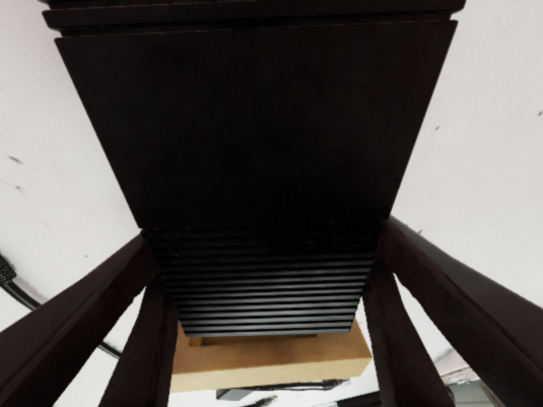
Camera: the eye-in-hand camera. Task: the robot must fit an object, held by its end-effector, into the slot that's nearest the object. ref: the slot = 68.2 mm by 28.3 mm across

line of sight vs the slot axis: 32°
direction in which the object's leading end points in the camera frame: [0.03, 0.80, 0.60]

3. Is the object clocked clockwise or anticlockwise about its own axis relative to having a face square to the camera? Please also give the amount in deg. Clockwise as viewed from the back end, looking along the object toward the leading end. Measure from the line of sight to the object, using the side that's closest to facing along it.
1° clockwise
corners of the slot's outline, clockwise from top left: (197, 298), (313, 289), (327, 336), (187, 347)
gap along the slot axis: 18.8 mm
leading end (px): (266, 308)
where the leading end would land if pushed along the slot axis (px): (267, 330)
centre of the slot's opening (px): (256, 315)

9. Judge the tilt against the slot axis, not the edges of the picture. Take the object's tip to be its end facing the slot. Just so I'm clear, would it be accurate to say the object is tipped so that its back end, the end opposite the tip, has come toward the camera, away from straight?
No

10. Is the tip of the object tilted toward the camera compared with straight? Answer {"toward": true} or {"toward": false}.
{"toward": true}
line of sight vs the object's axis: 36°

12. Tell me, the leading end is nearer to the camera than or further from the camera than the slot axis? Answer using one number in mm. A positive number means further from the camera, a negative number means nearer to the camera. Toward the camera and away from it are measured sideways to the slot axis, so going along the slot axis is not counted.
-8.7

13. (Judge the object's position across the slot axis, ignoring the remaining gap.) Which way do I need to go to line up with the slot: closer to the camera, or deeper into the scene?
Deeper into the scene.

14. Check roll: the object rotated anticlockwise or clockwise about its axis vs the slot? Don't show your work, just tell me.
clockwise

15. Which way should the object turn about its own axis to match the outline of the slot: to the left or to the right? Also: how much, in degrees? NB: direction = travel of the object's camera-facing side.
3° right
